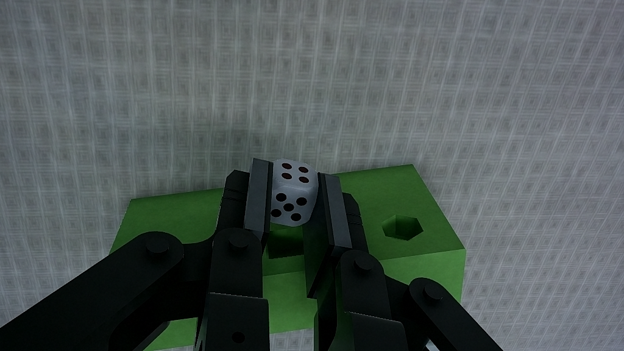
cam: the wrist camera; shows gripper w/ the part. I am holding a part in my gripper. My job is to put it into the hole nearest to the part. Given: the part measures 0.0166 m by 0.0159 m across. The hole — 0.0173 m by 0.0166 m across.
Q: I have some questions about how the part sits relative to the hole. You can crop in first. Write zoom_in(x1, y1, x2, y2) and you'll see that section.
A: zoom_in(190, 140, 360, 310)
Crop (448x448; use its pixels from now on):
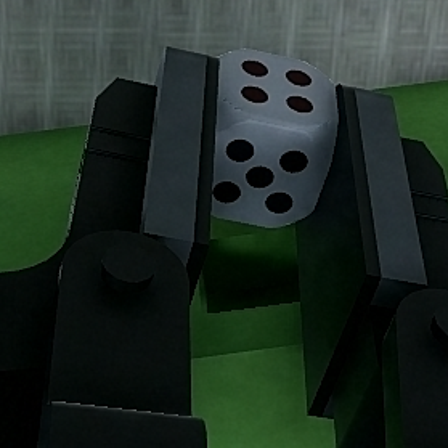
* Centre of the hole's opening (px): (260, 268)
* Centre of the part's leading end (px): (243, 186)
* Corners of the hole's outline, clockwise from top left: (197, 241), (314, 225), (327, 297), (200, 314)
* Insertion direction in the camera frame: [0.08, 0.86, 0.51]
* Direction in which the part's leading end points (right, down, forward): [-0.28, 0.79, 0.54]
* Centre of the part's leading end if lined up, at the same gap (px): (247, 171)
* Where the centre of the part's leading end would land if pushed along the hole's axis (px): (256, 285)
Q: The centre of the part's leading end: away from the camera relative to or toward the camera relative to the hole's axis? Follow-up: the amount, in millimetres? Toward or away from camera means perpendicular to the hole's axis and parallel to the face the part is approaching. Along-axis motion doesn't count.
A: Toward, 3.6 mm
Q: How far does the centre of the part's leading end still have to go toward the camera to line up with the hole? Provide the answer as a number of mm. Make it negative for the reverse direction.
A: -3.6
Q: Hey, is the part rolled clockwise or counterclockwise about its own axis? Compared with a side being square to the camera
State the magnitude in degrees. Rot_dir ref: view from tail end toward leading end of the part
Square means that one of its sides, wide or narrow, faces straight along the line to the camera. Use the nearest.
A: Counterclockwise, 10.8°
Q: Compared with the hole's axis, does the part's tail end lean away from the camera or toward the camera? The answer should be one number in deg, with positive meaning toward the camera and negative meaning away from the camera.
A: +6.7
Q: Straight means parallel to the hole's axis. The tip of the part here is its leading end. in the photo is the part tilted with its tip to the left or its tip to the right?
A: left
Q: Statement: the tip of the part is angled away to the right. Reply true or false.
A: false
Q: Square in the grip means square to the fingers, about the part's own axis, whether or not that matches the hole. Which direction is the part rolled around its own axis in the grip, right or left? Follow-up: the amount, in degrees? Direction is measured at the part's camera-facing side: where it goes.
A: Left, 0.4°
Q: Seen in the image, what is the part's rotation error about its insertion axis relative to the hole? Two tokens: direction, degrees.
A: clockwise 3.8
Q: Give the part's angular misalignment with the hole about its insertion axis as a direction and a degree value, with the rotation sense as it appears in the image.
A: clockwise 3.8 deg
